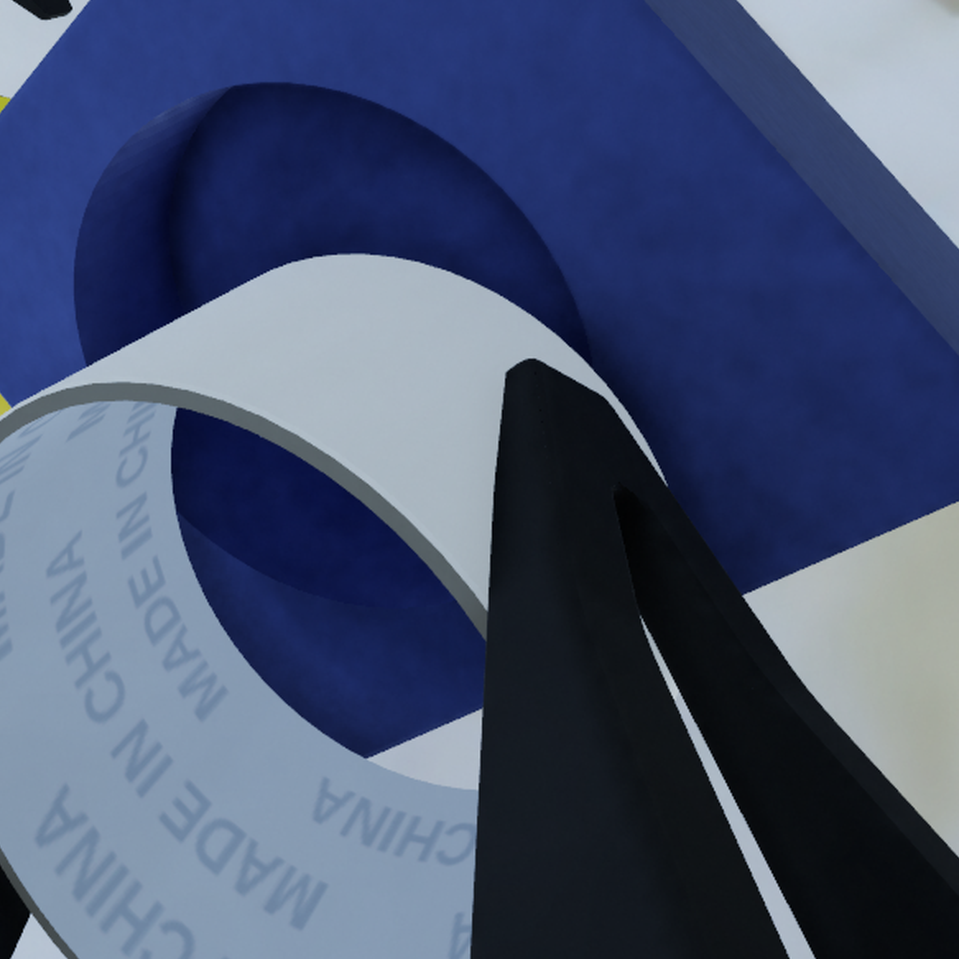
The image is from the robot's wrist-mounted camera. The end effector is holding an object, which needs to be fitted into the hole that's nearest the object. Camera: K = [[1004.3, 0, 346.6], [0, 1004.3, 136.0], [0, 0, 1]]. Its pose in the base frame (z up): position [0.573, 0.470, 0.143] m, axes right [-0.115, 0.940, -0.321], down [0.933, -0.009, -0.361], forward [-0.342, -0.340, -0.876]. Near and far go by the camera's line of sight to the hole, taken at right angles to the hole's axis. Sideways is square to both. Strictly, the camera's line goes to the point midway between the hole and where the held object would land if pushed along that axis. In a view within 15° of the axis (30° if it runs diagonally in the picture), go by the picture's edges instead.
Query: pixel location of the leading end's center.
[391, 533]
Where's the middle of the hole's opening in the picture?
[306, 361]
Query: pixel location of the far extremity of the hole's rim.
[195, 528]
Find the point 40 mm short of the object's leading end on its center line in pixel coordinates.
[230, 727]
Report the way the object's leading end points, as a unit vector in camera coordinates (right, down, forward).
[0.46, -0.16, 0.87]
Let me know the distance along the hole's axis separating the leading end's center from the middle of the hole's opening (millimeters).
6 mm
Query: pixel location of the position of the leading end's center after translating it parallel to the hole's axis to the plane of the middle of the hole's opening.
[405, 509]
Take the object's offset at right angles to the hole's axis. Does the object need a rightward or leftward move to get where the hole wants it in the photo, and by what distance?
Leftward, 24 mm
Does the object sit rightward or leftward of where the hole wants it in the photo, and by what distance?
Rightward, 24 mm
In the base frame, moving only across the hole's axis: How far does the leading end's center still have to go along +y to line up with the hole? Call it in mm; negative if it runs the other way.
-13
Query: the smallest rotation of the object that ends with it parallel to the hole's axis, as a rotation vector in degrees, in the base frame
[-2, 7, 2]
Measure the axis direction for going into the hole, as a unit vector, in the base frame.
[-0.61, 0.09, -0.79]
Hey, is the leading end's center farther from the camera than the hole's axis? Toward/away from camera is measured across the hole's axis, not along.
Yes
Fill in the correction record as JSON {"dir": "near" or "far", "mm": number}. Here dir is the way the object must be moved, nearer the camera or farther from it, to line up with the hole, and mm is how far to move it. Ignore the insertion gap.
{"dir": "near", "mm": 10}
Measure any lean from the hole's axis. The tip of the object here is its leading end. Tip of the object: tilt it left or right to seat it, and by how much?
Left by 6°
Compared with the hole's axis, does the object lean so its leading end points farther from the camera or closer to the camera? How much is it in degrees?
Farther, 4 degrees
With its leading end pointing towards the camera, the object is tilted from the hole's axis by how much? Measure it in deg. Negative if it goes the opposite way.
-4
